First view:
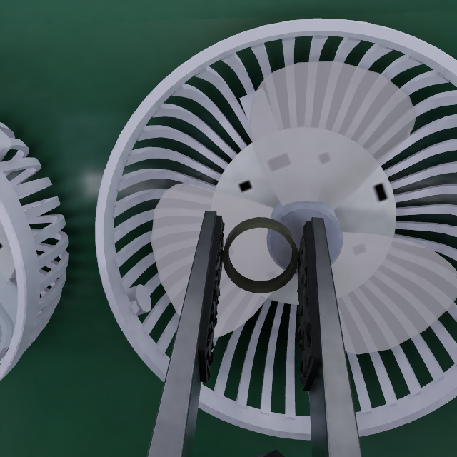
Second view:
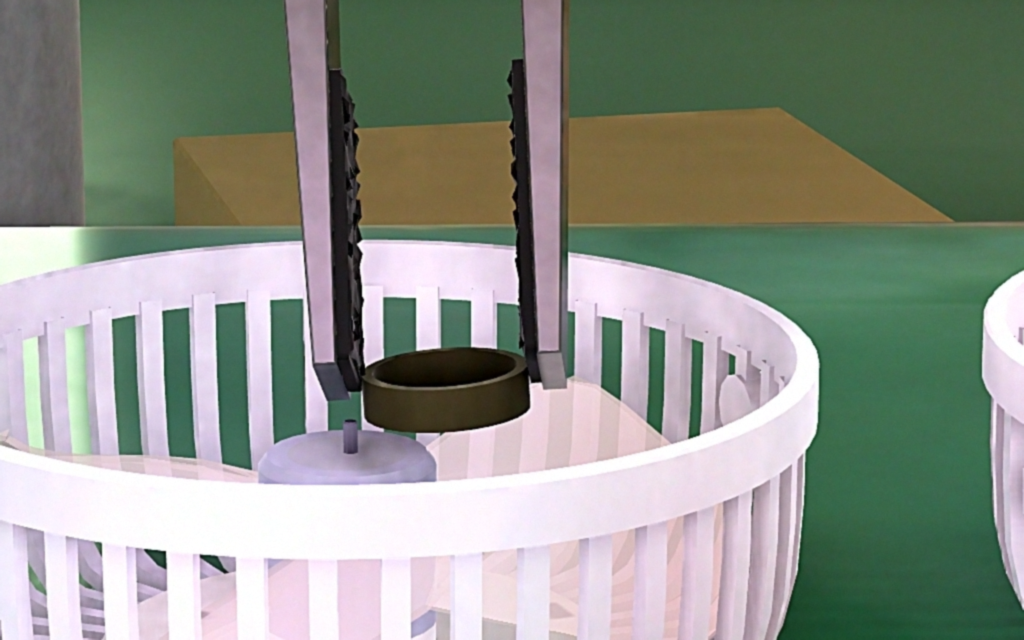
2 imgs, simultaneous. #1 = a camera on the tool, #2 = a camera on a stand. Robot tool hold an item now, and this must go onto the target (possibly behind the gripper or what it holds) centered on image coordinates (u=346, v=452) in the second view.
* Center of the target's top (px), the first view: (304, 242)
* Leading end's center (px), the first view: (260, 252)
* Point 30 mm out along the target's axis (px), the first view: (307, 269)
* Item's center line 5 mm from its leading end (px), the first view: (260, 256)
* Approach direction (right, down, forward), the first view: [0.13, -0.28, 0.95]
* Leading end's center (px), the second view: (447, 410)
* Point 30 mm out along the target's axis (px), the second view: (344, 282)
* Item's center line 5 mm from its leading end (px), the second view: (445, 382)
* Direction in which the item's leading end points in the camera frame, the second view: [0.06, 0.97, 0.24]
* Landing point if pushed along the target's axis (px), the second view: (447, 447)
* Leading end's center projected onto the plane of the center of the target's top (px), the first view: (261, 246)
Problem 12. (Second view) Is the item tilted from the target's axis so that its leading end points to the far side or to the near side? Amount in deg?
Near side, 1 degree
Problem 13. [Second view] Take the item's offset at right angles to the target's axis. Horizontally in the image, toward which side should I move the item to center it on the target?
The left.
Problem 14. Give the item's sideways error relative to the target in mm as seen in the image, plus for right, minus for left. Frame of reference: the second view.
+17.2 mm
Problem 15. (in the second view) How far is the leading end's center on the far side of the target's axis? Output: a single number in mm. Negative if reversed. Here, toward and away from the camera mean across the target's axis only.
2.4
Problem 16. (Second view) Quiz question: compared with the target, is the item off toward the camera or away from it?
Away from it
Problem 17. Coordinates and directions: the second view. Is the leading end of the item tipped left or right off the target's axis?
Right
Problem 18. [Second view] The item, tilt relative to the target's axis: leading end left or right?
Right
